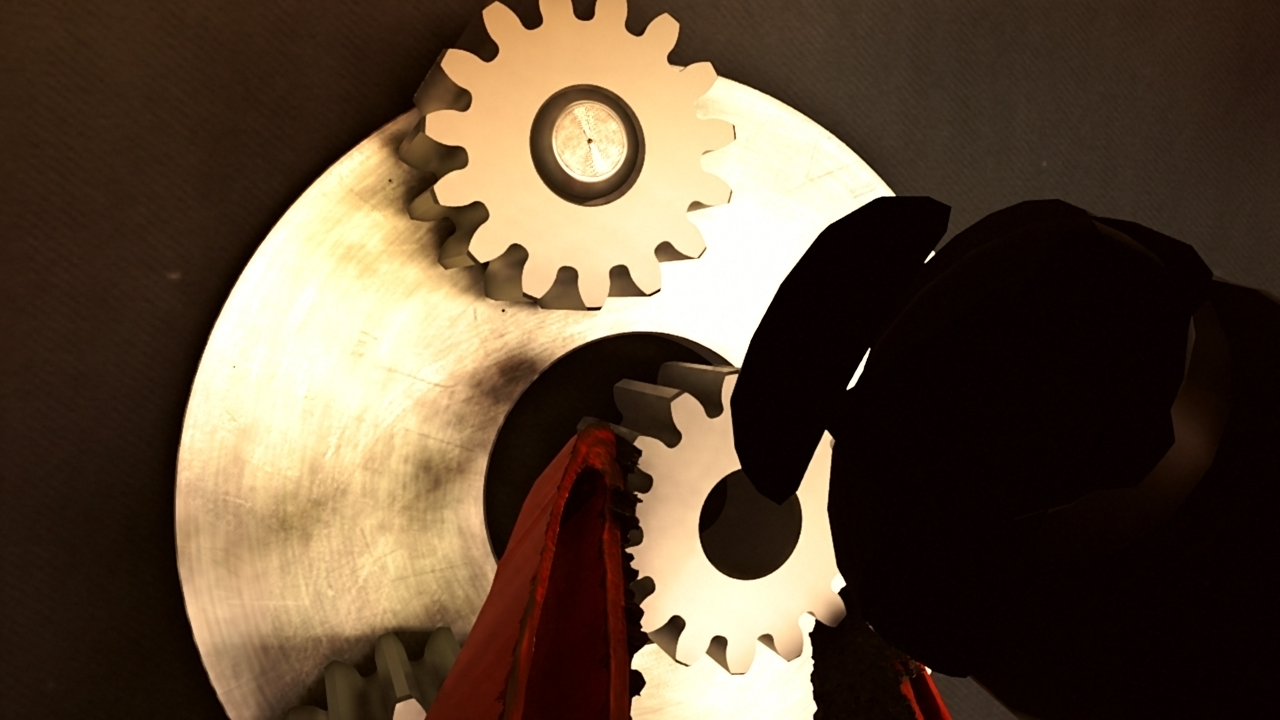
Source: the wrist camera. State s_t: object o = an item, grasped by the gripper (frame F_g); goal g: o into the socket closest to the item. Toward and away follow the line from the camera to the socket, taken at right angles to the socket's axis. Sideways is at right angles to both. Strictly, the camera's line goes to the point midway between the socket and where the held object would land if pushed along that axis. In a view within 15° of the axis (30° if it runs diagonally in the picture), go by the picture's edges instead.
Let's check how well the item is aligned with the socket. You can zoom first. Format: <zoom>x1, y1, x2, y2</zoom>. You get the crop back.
<zoom>220, 0, 940, 720</zoom>
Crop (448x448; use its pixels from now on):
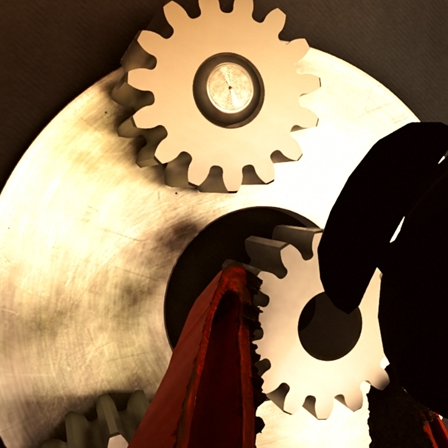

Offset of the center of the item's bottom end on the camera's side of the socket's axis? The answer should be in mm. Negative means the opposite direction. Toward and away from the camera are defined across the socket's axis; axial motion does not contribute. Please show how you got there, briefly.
Leading end at (288, 305), socket at (262, 304)
Gap along the axis ≈ 2.0 mm
Pushed straight in, it lands at (285, 304)
Its miss has a component of 20.6 px away from the camera
Scale that way ≈ 3.5 px/mm
Offset = 20.6 / 3.5 = 5.9 mm
Final answer: -5.9

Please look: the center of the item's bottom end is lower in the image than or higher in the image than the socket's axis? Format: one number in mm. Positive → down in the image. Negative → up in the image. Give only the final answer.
-2.8

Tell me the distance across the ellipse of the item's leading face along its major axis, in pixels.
163

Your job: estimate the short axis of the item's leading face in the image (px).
148

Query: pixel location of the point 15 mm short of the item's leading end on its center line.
(311, 316)

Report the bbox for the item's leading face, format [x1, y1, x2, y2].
[209, 225, 360, 386]

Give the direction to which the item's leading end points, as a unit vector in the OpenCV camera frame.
[-0.33, -0.05, 0.94]

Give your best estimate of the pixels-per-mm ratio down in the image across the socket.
3.9

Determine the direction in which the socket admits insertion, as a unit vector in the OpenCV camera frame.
[-0.34, -0.06, 0.94]

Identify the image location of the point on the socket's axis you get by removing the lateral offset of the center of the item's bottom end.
(264, 306)

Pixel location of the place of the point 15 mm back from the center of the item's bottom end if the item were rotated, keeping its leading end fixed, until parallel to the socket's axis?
(312, 317)
